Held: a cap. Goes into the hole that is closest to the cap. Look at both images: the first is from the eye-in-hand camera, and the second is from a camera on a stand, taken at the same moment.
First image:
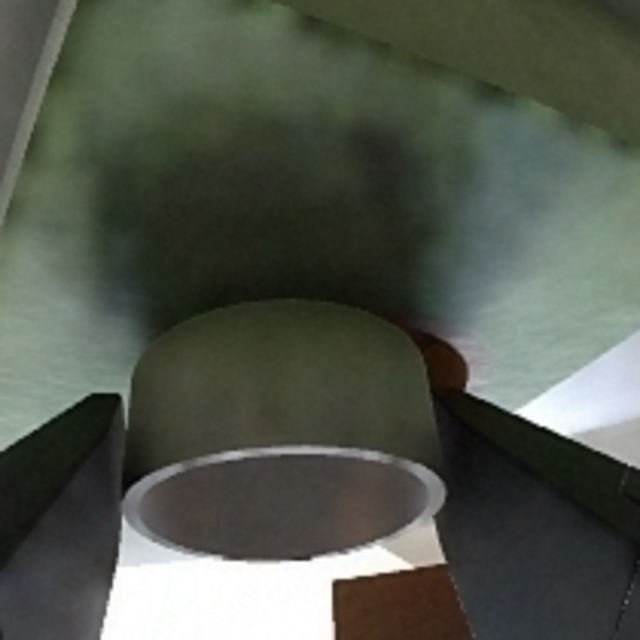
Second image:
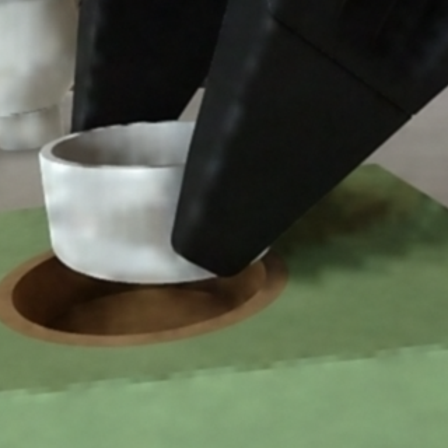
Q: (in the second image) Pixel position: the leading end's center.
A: (160, 247)
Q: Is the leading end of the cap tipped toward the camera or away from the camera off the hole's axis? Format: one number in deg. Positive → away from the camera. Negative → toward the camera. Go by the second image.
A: -0.8
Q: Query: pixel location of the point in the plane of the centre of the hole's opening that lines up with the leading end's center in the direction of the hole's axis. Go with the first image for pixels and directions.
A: (278, 367)
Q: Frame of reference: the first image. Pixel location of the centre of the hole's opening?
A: (323, 394)
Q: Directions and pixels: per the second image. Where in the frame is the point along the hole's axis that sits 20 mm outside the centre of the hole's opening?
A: (120, 162)
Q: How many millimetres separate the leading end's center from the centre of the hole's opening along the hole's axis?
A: 1.1 mm
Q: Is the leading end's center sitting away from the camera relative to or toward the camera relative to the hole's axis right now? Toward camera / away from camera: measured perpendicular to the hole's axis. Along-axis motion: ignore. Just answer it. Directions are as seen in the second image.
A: Away
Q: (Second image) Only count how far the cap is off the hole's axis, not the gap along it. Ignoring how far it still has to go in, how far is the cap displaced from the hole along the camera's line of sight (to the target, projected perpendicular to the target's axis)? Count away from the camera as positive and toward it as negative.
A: +9.7 mm
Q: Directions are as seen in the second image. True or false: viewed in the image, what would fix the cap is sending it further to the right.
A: False
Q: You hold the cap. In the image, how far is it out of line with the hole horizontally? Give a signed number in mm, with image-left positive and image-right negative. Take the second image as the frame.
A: -5.0 mm
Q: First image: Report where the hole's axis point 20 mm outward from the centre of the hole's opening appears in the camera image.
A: (329, 532)
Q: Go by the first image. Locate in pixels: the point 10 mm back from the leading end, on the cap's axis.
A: (281, 444)
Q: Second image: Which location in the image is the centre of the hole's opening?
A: (135, 278)
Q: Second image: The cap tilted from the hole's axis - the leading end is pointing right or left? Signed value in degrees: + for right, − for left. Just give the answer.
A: -3.4
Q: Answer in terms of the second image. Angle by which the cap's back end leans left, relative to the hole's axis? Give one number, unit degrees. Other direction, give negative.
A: -3.4
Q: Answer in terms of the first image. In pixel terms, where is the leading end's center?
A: (279, 375)
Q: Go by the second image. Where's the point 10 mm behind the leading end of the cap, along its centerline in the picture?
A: (157, 193)
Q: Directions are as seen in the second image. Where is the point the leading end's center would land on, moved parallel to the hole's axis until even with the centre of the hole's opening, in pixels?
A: (161, 253)
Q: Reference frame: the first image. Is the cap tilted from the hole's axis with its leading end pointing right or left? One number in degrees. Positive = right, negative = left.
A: -1.0
